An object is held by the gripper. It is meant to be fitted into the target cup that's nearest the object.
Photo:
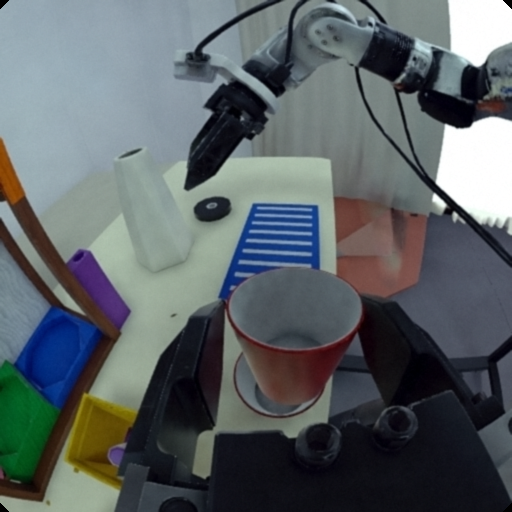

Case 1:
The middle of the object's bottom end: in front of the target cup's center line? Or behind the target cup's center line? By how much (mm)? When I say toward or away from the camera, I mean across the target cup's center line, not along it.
in front, 6.3 mm
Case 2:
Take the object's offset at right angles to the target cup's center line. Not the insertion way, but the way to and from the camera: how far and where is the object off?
6.3 mm too close to the camera
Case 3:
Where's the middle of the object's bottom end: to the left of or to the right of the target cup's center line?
right
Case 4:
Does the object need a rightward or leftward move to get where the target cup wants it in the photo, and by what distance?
Leftward, 6.2 mm
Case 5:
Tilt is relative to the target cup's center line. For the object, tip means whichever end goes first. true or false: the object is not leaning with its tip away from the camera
true
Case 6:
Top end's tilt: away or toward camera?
away
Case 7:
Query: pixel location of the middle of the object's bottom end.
(291, 376)
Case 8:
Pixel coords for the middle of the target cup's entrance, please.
(280, 372)
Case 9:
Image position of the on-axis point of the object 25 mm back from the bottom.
(293, 344)
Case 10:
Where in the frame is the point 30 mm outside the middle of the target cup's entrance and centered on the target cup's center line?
(279, 351)
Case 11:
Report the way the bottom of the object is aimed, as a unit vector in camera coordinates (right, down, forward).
[0.06, 0.90, 0.44]
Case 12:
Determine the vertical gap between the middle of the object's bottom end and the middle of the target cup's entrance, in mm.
11.7 mm
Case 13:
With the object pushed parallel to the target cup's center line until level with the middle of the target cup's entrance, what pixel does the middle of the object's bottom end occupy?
(290, 383)
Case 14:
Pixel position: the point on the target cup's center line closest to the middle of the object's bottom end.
(280, 365)
